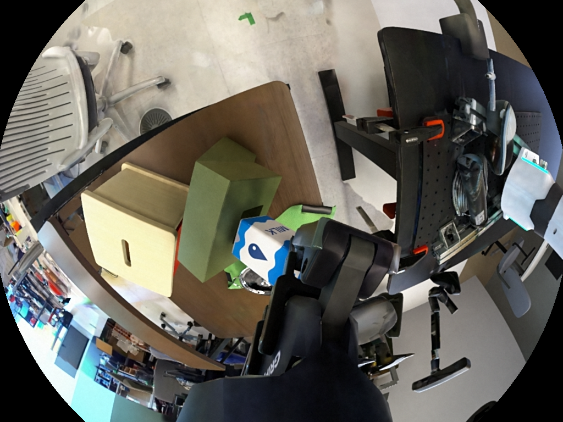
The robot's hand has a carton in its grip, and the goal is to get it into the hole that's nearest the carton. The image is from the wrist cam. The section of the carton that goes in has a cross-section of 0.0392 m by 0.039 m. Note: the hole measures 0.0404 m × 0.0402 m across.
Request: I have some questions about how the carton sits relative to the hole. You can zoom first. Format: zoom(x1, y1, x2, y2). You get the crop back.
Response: zoom(200, 160, 310, 270)
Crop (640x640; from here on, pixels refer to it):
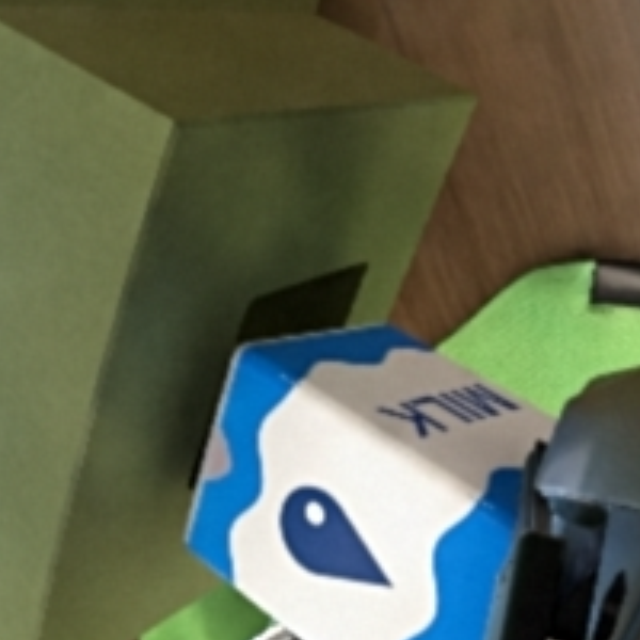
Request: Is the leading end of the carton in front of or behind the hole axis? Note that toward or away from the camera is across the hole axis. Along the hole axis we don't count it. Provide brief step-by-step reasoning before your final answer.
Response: Leading end at [279, 428], hole at [280, 373]
Gap along the axis ≈ 9.4 mm
Pushed straight in, it lands at [237, 400]
Its miss has a component of 20.7 px toward the viewer
Scale that way ≈ 2.2 px/mm
Offset = 20.7 / 2.2 = 9.4 mm
Final answer: In front
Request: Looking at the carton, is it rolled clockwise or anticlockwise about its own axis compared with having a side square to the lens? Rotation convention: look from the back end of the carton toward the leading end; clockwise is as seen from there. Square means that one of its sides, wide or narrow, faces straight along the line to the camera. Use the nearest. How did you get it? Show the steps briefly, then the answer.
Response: Across its leading end, its midline runs from [253, 519] to [307, 330]
Square to the camera, that would run from [218, 518] to [340, 338]
So it's rolled about 31° anticlockwise
Final answer: Anticlockwise
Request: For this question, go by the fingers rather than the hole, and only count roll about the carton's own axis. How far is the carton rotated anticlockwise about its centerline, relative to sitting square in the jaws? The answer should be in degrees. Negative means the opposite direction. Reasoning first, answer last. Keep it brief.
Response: Across its leading end, its midline runs from [253, 519] to [307, 330]
Square in the fingers, that would run from [251, 520] to [310, 329]
So it's rolled about 2° anticlockwise
Final answer: 2
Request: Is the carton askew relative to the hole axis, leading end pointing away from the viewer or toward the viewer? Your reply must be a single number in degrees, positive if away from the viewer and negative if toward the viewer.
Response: 12
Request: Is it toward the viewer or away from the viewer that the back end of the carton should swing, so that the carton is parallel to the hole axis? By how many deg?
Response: 12° away
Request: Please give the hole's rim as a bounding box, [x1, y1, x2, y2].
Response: [183, 258, 371, 495]
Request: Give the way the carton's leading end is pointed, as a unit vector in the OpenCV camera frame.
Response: [-0.78, -0.41, 0.47]
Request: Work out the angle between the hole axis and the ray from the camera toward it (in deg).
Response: 67
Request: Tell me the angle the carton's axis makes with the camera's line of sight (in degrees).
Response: 57
